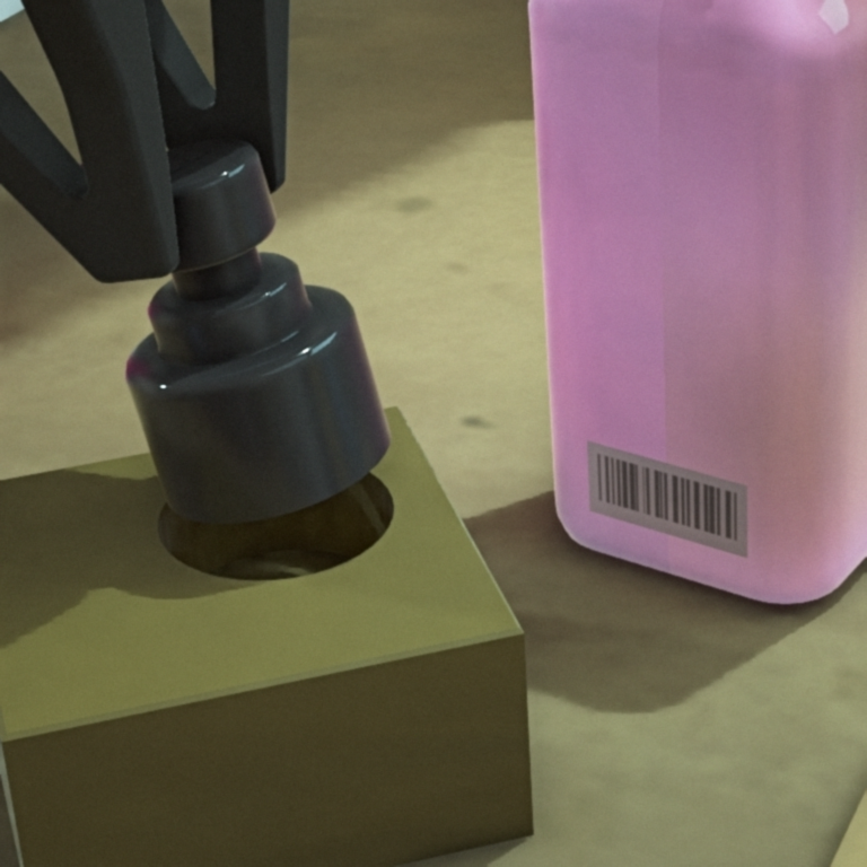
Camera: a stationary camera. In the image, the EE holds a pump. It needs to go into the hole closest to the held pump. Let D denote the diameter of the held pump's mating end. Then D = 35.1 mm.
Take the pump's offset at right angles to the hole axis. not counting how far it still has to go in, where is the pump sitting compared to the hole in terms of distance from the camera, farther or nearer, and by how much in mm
farther, 2 mm

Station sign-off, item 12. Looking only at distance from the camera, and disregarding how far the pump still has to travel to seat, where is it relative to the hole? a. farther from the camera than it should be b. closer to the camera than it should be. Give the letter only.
a

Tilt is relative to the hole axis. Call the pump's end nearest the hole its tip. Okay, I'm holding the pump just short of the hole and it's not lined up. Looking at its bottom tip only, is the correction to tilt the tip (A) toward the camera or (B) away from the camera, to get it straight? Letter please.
B

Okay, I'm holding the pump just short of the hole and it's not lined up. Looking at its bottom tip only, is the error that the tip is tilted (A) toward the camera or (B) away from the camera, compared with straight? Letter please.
A

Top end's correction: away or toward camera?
toward

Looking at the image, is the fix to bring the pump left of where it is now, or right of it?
The fix is to bring it left.

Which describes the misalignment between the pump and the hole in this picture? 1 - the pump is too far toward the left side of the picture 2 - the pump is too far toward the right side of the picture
2

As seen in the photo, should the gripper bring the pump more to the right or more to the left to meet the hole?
It should bring it more to the left.

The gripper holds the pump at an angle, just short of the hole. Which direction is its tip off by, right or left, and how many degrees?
Right, 11 degrees

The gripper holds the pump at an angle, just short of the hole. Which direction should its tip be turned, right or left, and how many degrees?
Left, 11 degrees
